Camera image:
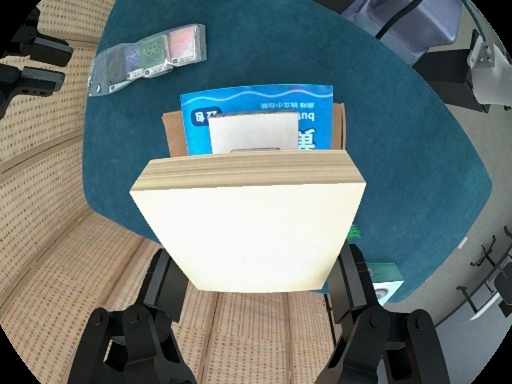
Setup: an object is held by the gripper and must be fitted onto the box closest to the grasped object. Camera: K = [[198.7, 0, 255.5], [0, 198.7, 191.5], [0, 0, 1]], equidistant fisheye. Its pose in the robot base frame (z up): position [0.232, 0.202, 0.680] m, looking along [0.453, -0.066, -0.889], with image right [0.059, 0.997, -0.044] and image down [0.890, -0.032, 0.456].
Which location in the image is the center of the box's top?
(256, 182)

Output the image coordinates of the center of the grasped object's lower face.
(252, 224)

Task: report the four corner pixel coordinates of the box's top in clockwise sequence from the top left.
(207, 117), (299, 111), (295, 233), (225, 235)

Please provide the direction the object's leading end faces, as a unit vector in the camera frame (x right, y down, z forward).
[0.03, -0.65, 0.76]

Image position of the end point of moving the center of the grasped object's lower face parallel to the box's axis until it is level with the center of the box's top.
(258, 167)

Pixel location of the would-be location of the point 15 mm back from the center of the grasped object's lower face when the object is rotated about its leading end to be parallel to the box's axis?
(250, 247)

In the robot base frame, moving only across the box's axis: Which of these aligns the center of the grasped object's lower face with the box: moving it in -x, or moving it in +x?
+x

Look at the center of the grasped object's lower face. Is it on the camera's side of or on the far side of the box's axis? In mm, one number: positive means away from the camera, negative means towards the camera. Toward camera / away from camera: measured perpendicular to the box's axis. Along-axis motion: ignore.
-13.0

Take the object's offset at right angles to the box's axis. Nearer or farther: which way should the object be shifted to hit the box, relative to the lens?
Farther

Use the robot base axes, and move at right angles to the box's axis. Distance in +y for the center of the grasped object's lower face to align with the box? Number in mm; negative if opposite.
-2.0

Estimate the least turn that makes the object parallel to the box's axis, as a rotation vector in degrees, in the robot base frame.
[0, -14, 0]

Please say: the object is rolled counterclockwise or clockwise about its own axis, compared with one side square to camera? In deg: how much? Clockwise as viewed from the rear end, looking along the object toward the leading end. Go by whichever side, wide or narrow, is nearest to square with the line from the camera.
counterclockwise, 8°

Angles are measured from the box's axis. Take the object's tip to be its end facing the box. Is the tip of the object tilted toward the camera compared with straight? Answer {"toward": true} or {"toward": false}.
{"toward": true}

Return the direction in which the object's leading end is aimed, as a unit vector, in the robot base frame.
[-0.23, 0.00, -0.97]
